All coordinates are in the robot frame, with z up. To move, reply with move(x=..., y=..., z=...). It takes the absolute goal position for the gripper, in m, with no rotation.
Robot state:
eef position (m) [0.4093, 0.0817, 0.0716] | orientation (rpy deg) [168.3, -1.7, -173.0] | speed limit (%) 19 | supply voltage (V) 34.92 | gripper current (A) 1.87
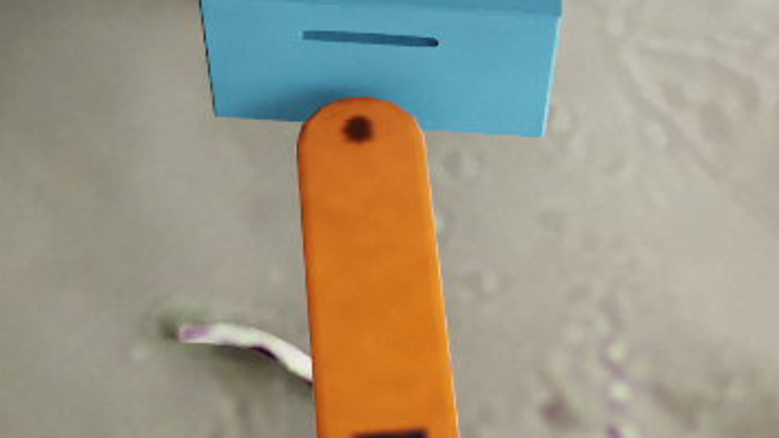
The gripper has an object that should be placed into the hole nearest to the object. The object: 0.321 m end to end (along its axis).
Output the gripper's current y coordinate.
0.0817
